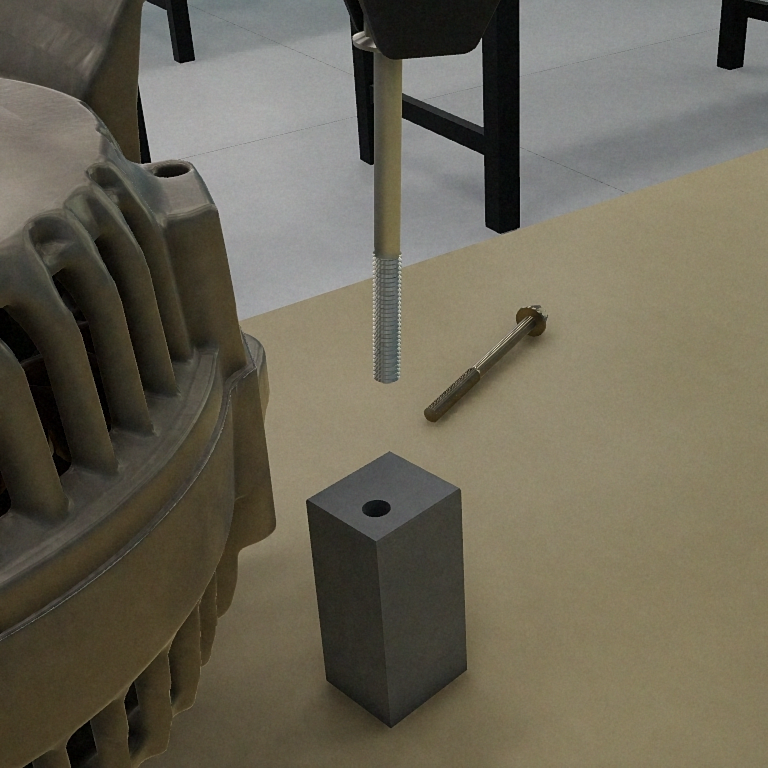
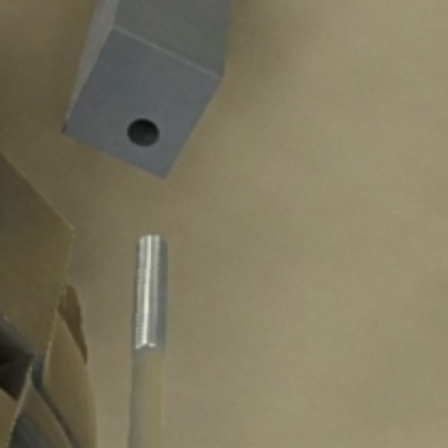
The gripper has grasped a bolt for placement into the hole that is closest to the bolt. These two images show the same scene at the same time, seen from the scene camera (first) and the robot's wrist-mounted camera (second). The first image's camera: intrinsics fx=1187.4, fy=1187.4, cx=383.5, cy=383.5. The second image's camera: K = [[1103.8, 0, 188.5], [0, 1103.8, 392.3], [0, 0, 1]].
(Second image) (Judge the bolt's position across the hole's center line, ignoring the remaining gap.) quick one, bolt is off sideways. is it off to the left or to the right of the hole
to the right

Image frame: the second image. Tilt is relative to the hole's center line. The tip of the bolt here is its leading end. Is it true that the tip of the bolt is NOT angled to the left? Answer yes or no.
no

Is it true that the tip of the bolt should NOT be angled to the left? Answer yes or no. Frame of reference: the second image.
yes
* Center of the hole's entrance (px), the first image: (376, 508)
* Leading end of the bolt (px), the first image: (386, 379)
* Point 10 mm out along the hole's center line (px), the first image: (372, 464)
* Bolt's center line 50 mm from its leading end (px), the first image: (387, 98)
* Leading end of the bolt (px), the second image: (152, 245)
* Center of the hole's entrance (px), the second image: (143, 132)
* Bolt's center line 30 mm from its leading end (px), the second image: (147, 386)
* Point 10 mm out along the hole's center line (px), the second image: (137, 166)
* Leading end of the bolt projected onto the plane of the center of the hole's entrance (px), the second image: (167, 138)
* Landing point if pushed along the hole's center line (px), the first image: (395, 514)

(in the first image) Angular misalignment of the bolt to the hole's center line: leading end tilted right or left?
Left
